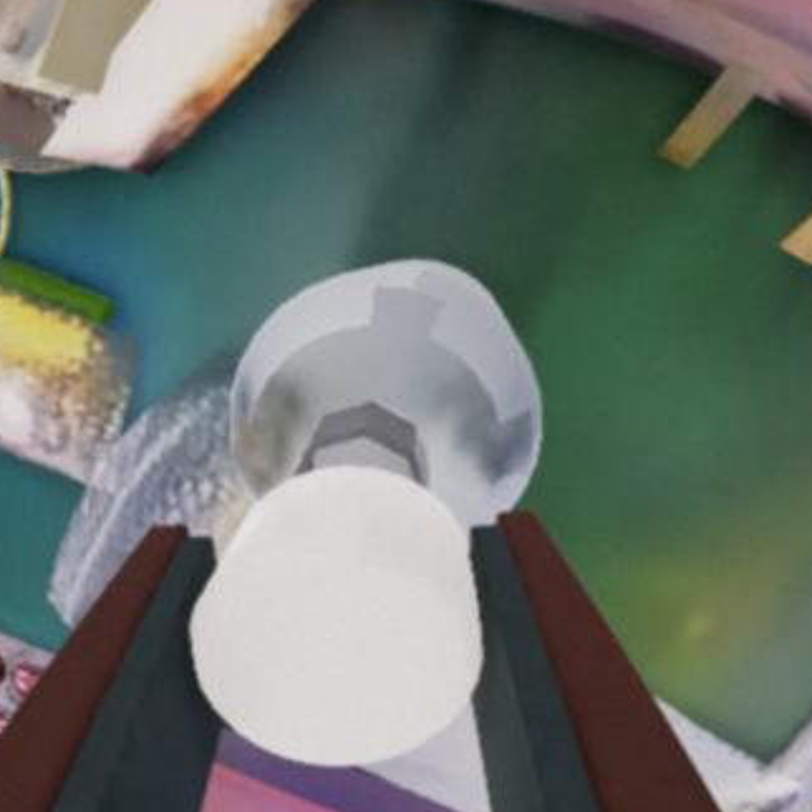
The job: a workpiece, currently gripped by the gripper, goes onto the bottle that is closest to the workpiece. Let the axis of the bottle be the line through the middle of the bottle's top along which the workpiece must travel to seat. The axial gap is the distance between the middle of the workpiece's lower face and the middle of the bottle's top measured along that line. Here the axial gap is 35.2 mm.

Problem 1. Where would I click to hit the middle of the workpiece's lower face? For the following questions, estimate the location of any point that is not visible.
(350, 577)
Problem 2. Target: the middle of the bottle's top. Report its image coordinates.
(359, 495)
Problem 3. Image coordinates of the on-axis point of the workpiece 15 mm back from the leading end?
(345, 658)
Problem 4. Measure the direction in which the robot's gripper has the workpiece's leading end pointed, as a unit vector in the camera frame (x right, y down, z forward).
[0.04, -0.37, 0.93]
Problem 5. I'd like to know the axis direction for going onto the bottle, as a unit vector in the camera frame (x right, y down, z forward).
[0.11, -0.35, 0.93]
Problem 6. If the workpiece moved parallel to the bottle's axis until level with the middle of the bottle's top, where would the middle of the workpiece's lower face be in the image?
(372, 465)
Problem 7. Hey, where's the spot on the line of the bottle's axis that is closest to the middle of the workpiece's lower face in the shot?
(332, 614)
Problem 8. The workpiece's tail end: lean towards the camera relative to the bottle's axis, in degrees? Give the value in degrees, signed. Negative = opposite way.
0
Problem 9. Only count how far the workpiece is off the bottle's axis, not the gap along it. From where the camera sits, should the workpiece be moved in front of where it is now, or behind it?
behind
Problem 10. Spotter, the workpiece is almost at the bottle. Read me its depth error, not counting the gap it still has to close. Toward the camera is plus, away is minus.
+5.6 mm
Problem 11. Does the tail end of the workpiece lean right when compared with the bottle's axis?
yes
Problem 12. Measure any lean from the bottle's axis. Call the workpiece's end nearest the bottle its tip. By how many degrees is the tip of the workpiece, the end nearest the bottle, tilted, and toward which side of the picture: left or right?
4° to the left
